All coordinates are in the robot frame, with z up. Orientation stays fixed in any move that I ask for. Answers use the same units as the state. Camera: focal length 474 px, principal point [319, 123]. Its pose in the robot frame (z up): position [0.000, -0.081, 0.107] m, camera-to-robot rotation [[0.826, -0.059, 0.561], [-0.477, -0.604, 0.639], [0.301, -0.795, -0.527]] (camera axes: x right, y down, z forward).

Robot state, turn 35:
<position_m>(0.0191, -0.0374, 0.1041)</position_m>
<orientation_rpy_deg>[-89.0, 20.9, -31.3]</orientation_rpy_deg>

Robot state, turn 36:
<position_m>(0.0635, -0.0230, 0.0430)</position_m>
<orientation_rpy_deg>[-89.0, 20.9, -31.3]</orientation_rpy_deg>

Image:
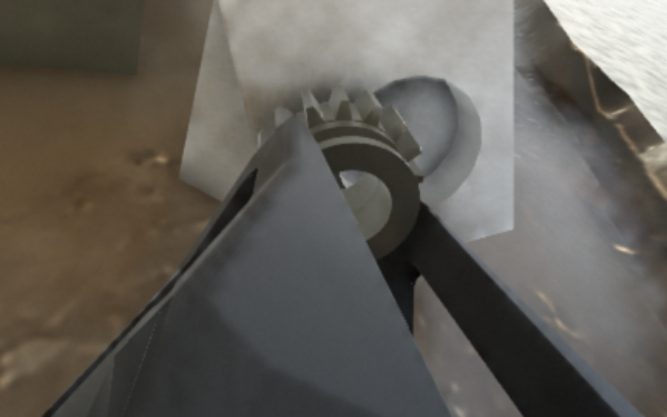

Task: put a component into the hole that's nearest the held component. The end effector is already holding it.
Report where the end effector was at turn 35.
(0.0191, -0.0374, 0.1041)

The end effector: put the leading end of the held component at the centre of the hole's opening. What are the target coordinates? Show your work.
Now at (0.0635, -0.0230, 0.0430)
Move by (0.0206, -0.0045, 0.0045)
x: 0.0635 + 0.0206 = 0.0841
y: -0.0230 - 0.0045 = -0.0275
z: 0.0430 + 0.0045 = 0.0475
Answer: (0.0841, -0.0275, 0.0475)

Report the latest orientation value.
[-89.0, 20.9, -31.3]
